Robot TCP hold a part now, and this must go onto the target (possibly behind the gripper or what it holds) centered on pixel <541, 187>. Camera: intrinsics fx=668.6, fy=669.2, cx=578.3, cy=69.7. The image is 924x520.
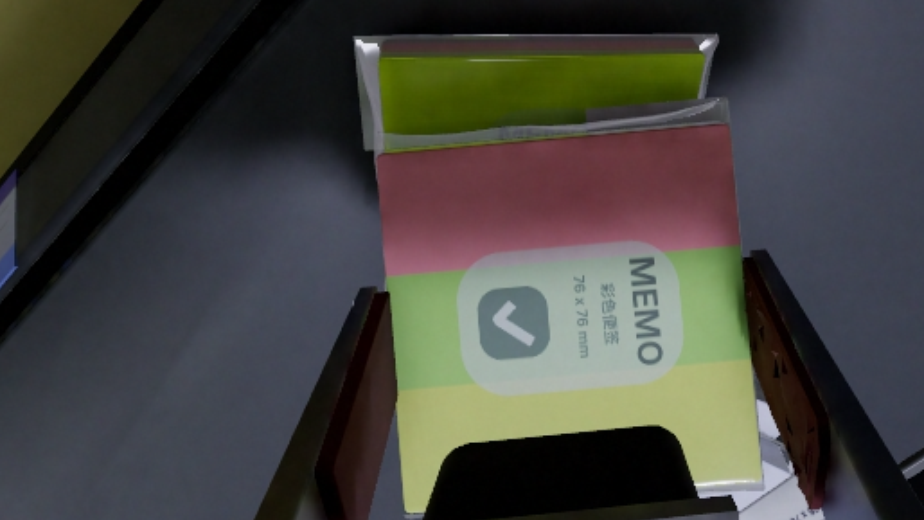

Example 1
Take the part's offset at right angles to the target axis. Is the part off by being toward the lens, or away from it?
Away from the lens, 11.0 mm.

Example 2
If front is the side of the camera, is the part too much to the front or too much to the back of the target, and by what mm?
Too much to the back, 11.0 mm.

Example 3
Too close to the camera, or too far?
Too far.

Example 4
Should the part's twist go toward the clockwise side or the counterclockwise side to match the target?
clockwise

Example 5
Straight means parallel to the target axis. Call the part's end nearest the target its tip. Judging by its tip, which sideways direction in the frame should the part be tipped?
Left

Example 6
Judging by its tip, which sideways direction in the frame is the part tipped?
Right

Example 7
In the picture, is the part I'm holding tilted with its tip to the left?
No

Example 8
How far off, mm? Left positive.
-1.8 mm

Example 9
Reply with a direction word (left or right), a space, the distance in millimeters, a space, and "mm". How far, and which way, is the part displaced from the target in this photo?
right 1.8 mm

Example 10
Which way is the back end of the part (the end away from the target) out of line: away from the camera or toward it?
Toward it
